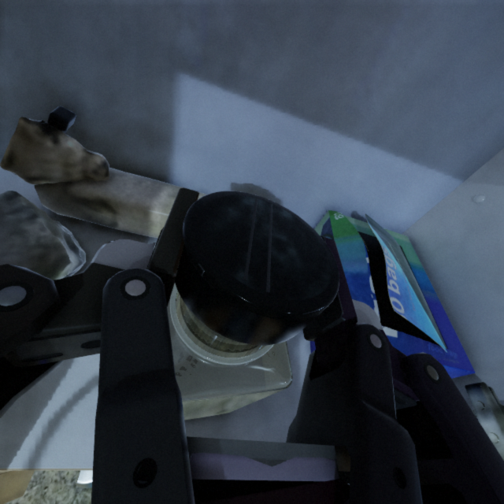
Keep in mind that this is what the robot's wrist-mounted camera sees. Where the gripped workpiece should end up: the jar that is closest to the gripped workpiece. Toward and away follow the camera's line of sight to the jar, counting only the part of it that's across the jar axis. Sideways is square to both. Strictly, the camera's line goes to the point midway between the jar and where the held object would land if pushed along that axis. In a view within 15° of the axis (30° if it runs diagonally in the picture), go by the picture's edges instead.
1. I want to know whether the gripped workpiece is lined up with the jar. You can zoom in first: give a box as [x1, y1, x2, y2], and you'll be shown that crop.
[120, 180, 330, 390]
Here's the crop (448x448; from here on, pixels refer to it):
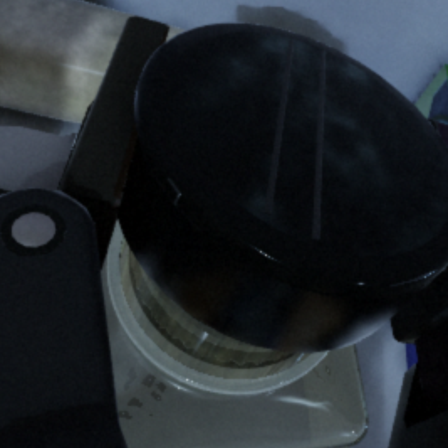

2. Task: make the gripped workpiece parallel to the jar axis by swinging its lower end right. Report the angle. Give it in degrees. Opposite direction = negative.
1

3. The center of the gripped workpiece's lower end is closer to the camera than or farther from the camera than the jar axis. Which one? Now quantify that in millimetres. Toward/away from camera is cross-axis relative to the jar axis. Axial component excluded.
3.7 mm closer

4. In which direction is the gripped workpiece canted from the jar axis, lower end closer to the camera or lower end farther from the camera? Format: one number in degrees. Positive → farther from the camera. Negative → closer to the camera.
-8

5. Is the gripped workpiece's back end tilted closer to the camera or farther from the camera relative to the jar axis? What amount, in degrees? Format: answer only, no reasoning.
8° farther
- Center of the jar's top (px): [256, 225]
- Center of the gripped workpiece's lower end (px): [271, 203]
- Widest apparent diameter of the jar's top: 243 px
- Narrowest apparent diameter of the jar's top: 206 px
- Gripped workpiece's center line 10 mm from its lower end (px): [294, 165]
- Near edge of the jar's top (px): [197, 330]
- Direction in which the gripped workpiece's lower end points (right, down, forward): [-0.39, 0.68, 0.63]
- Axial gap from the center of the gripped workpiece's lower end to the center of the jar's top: 13.7 mm
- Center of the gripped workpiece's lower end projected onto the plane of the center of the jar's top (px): [250, 239]
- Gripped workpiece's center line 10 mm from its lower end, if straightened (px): [290, 170]
